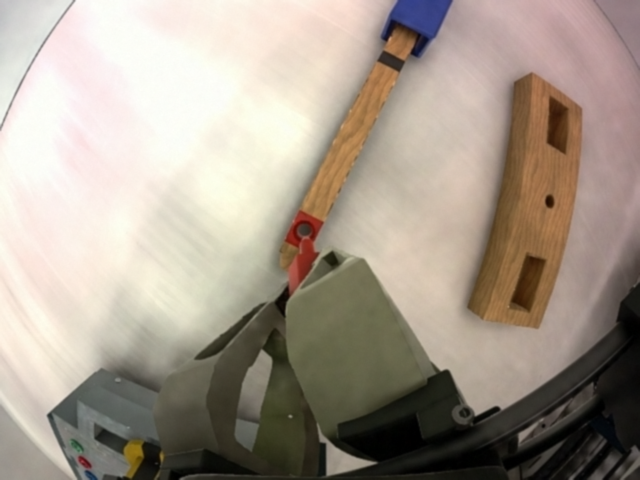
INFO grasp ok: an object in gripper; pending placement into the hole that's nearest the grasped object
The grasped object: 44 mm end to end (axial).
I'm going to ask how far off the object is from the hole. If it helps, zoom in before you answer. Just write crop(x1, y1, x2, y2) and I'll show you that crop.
crop(270, 190, 370, 290)
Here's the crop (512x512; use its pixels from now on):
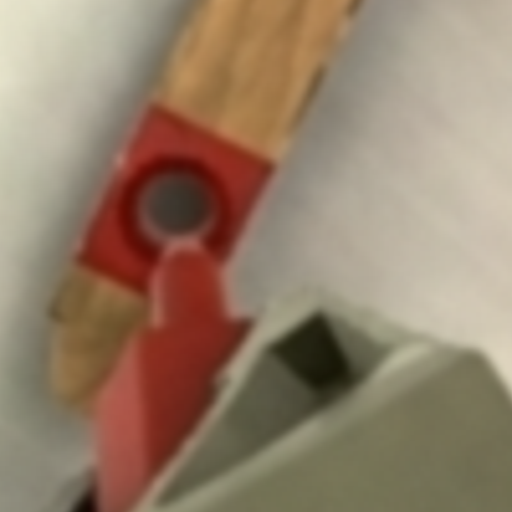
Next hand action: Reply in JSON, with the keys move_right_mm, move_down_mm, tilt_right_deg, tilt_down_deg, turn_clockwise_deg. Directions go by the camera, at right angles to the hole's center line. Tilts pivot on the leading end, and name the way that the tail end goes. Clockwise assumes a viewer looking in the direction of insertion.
{"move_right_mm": -1.9, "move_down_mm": -1.8, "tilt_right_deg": -6, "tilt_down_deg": -27, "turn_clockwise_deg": 0}
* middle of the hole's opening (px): (173, 212)
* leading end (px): (184, 250)
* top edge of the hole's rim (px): (173, 160)
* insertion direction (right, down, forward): [-0.01, -0.13, 0.99]
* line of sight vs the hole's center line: 7 degrees
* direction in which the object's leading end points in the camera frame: [-0.11, -0.56, 0.82]
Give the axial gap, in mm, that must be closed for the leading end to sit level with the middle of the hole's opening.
Unclear when looking along the axis: about 4 to 21 mm. A look from the side would help.
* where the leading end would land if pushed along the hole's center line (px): (191, 228)
